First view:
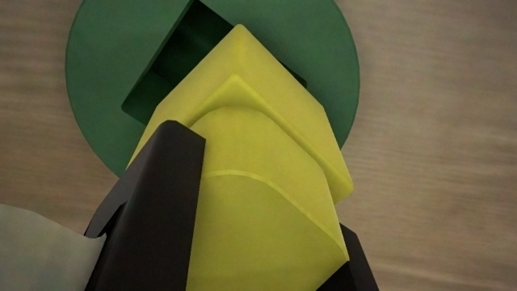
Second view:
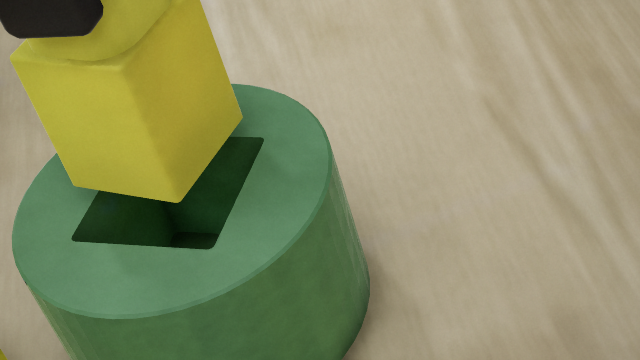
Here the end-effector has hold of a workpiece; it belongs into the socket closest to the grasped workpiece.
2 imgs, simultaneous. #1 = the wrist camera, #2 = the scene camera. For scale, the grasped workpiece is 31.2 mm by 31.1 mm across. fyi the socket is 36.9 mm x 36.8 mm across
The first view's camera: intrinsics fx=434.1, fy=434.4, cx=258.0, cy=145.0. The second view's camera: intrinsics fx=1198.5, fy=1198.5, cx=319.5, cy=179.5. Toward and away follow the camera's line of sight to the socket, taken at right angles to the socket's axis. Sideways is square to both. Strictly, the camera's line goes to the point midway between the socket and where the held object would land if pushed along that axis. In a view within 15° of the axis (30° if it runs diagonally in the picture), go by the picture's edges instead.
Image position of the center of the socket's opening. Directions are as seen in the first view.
[212, 96]

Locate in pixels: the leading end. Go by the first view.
[240, 108]

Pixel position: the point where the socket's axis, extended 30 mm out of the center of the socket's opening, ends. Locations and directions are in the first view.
[197, 149]

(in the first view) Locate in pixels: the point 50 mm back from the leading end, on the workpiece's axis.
[233, 233]

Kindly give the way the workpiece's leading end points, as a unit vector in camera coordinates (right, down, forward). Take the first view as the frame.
[-0.02, -0.46, 0.89]

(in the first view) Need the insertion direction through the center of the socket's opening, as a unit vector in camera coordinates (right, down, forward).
[0.01, -0.46, 0.89]

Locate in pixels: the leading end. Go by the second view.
[158, 151]

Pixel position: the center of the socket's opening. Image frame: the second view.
[169, 188]

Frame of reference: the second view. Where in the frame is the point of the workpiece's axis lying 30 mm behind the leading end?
[114, 49]

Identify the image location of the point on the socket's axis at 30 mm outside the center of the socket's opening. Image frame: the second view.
[126, 90]

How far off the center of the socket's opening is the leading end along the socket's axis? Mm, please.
6 mm

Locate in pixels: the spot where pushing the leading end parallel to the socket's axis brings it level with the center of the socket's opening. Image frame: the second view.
[166, 168]

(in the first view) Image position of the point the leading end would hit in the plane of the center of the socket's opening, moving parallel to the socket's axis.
[241, 100]

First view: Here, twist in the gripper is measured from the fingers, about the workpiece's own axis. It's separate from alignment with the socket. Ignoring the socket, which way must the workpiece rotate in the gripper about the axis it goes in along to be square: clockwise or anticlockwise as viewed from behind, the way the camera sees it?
anticlockwise

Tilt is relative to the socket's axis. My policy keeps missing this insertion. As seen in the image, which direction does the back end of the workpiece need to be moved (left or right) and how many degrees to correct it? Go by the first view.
Left, 2 degrees

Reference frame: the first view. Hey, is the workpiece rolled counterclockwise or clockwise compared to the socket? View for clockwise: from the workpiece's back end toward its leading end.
clockwise

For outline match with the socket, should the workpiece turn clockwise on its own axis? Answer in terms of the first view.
no
